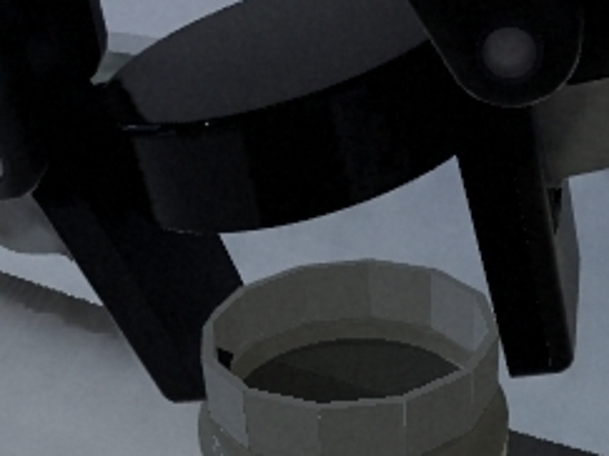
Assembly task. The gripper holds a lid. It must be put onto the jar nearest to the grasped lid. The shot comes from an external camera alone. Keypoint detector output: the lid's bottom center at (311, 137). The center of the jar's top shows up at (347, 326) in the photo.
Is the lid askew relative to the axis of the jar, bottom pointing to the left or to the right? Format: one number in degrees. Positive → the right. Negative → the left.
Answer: +12
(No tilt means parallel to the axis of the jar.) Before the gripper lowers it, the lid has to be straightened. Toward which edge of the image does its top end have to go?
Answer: Right
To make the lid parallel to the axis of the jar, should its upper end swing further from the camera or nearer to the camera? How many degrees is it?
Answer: further, 1°
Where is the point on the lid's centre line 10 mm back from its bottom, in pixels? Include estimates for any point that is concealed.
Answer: (287, 52)
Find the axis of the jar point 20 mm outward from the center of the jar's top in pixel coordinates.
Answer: (339, 175)
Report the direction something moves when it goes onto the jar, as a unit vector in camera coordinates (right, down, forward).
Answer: [0.08, 0.78, 0.62]
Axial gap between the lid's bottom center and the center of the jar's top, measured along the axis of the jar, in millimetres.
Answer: 24.2 mm
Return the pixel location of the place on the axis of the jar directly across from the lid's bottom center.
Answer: (337, 140)
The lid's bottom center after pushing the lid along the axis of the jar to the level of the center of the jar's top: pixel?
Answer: (323, 321)
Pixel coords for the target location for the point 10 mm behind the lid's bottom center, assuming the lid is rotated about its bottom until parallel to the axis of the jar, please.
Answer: (305, 48)
